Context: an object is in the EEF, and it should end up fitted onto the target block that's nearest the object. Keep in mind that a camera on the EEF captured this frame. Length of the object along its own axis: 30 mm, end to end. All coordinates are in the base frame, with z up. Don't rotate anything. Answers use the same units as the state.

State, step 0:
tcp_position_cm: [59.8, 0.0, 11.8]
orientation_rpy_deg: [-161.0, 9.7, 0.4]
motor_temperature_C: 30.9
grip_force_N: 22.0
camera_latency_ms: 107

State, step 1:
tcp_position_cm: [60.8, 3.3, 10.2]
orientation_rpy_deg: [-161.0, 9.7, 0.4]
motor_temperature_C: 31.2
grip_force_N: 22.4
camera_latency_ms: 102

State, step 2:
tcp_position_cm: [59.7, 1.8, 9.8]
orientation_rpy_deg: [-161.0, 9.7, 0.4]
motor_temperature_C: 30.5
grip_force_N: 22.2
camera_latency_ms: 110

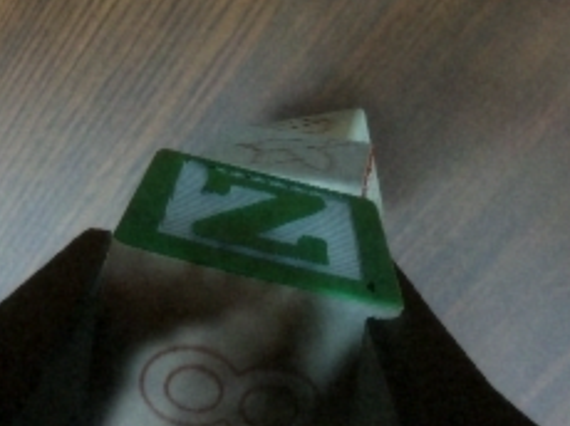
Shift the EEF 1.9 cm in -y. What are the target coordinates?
[59.7, -0.1, 9.8]
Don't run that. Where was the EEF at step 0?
[59.8, 0.0, 11.8]
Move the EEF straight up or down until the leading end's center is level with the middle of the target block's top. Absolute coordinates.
[59.7, 1.8, 6.6]
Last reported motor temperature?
30.5 C
